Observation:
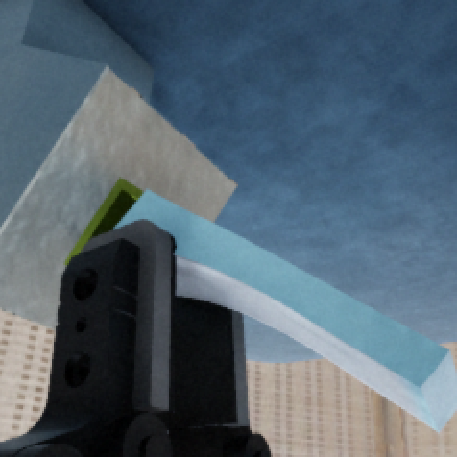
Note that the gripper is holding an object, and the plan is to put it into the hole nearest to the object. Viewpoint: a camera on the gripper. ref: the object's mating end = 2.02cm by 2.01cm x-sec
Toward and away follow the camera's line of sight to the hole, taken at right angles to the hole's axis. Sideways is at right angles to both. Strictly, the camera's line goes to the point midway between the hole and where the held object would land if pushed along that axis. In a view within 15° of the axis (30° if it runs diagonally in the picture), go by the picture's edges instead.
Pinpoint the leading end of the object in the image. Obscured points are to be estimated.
[143, 239]
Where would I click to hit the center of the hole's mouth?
[130, 241]
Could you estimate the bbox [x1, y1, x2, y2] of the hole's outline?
[74, 184, 180, 294]
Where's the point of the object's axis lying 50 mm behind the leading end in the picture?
[300, 332]
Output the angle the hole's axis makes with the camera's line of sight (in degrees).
39°
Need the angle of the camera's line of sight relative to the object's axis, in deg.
41°
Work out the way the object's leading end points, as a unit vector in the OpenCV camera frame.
[-0.63, -0.35, 0.70]
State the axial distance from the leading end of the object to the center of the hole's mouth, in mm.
11.8 mm
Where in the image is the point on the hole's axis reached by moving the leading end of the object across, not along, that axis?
[155, 258]
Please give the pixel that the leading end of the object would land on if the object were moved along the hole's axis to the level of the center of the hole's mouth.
[119, 223]
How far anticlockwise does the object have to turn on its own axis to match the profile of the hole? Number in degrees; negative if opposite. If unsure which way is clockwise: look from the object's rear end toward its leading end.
14
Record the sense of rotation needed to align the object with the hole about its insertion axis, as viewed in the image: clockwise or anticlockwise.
anticlockwise
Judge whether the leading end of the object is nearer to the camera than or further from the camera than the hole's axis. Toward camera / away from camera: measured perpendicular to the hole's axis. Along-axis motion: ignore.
nearer
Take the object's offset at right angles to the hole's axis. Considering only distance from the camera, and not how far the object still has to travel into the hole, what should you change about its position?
Move it farther from the camera
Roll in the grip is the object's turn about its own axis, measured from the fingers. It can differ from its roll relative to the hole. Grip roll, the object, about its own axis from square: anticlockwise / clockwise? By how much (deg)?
clockwise, 16°
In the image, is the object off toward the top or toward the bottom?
Top
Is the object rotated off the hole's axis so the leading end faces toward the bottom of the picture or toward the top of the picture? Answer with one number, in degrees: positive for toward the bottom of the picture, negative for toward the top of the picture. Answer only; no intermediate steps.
1
